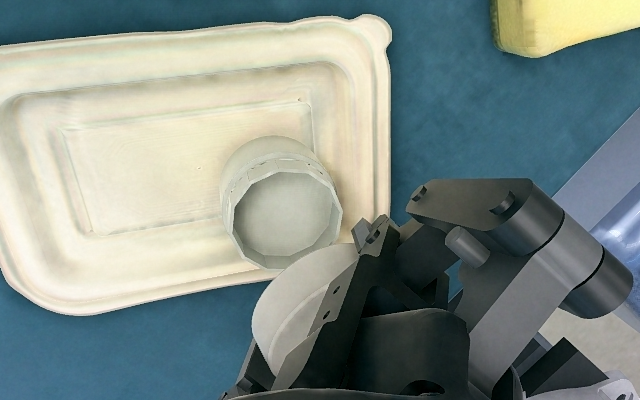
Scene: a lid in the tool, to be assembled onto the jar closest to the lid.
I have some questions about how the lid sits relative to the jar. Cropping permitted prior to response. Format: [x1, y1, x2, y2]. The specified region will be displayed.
[110, 70, 440, 400]
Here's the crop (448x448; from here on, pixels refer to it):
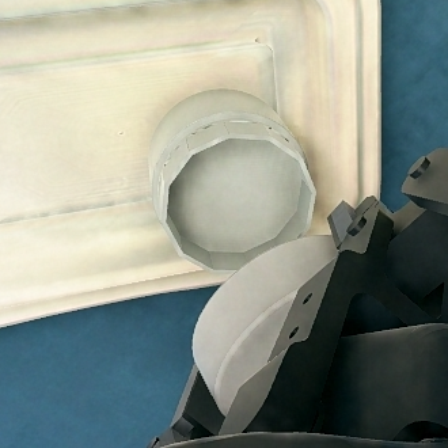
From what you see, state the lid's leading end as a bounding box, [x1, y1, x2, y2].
[191, 233, 365, 381]
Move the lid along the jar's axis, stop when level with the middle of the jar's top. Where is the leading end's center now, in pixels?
x=262, y=258
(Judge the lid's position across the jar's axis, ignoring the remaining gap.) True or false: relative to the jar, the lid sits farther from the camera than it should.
True
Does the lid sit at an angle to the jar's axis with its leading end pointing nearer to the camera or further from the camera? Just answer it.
nearer
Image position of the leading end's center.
x=283, y=311
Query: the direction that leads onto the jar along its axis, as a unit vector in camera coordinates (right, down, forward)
[-0.22, -0.38, 0.90]
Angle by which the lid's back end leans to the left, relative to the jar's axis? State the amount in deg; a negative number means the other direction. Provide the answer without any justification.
-11
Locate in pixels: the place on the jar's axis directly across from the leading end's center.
x=258, y=255
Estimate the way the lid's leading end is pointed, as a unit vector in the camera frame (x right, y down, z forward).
[-0.48, -0.55, 0.69]
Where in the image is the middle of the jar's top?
x=240, y=207
